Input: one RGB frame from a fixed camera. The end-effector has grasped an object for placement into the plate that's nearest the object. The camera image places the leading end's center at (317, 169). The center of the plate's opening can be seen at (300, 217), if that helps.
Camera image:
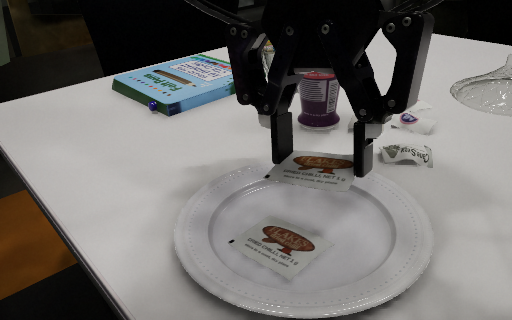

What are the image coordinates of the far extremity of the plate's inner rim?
(301, 160)
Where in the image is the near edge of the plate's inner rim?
(297, 306)
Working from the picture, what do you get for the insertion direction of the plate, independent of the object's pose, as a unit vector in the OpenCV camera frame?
[0.05, 0.88, 0.48]
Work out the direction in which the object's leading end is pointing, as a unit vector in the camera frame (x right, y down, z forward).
[0.19, 0.86, 0.46]
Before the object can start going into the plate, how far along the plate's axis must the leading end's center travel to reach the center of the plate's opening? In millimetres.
40.1 mm
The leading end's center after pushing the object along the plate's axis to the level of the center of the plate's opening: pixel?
(316, 215)
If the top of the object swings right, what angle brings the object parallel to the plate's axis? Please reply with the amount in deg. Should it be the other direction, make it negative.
8
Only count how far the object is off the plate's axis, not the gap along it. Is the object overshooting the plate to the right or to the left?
right
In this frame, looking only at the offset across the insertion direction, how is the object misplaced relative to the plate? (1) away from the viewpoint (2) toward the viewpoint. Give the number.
1
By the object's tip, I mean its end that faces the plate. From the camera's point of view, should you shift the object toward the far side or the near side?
The near side
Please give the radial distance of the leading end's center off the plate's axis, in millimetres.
12.6
